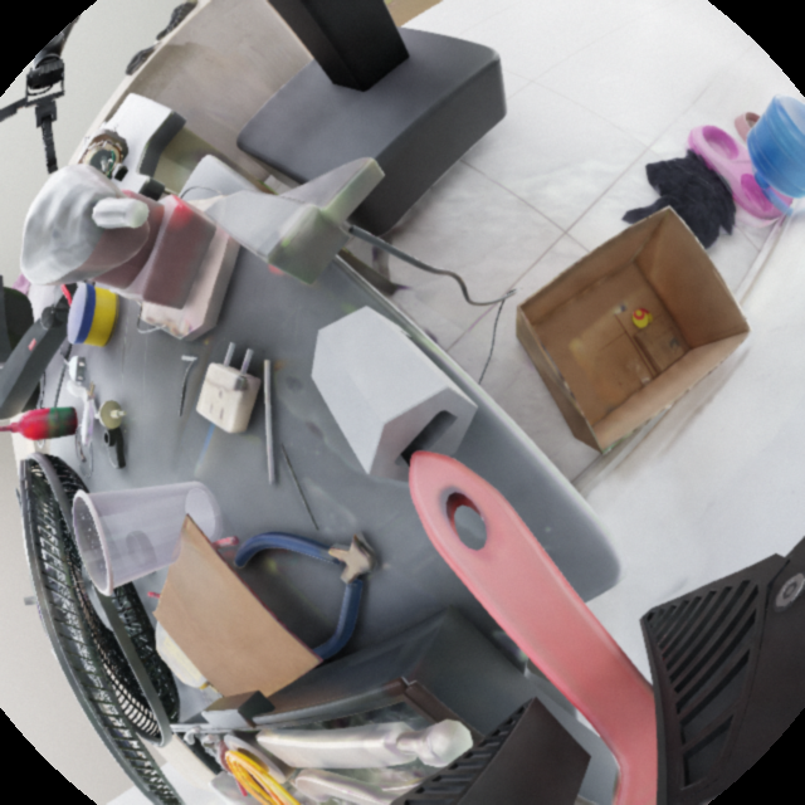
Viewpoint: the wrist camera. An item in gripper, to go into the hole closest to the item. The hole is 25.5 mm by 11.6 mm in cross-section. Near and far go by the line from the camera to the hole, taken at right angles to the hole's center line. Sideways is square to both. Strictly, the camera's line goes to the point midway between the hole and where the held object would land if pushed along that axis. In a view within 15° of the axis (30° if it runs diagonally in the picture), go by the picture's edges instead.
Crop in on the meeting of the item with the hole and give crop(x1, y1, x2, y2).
crop(280, 380, 570, 670)
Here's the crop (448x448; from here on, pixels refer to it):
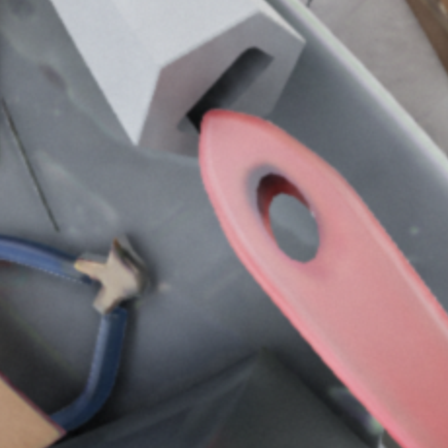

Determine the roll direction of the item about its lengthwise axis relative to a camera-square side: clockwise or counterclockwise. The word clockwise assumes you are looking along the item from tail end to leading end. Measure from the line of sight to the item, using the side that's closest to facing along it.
clockwise

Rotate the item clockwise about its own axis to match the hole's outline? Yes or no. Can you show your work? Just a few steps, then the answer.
Across its leading end, its midline runs from (202, 126) to (222, 112)
Matched to the hole, that would run from (204, 128) to (219, 110)
So it's rolled about 23° clockwise
Final answer: no

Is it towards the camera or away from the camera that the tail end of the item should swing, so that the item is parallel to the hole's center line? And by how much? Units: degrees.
4° away

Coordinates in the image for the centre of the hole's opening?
(224, 93)

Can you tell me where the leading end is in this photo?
(212, 119)

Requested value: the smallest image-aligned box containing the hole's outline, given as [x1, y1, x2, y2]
[171, 43, 276, 137]

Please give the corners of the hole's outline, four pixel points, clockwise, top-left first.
(250, 43), (276, 58), (201, 137), (171, 129)

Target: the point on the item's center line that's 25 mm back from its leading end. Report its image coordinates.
(278, 203)

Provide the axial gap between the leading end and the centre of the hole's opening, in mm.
3.2

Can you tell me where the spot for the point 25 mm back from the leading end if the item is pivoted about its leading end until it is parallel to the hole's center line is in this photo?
(278, 207)

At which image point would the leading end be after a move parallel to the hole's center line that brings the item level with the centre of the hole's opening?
(204, 109)
